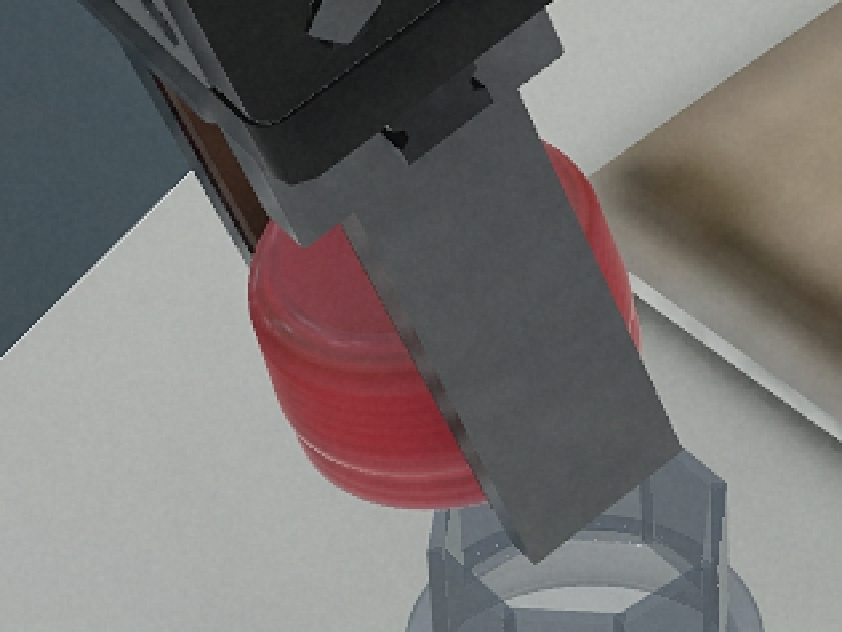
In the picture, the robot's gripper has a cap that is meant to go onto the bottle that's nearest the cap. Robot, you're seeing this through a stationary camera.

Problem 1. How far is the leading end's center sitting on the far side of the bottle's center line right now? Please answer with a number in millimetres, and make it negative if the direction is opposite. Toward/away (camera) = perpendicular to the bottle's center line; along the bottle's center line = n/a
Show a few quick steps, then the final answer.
Leading end at (467,377), bottle at (577,517)
Gap along the axis ≈ 6.1 mm
Pushed straight on, it lands at (471,428)
Its miss has a component of 95.4 px away from the camera
Scale that way ≈ 7.99 px/mm
Offset = 95.4 / 7.99 = 11.9 mm
Answer: 11.9

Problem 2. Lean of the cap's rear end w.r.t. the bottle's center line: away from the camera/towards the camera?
Towards

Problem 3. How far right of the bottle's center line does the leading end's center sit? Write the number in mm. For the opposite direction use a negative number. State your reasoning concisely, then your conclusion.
Leading end at (467,377), bottle at (577,517)
Gap along the axis ≈ 6.1 mm
Pushed straight on, it lands at (471,428)
Its miss has a component of 101.1 px left
Scale that way ≈ 11.4 px/mm
Offset = 101.1 / 11.4 = 8.9 mm
Answer: -8.9
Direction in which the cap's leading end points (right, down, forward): [0.27, 0.73, 0.62]
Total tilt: 12 deg
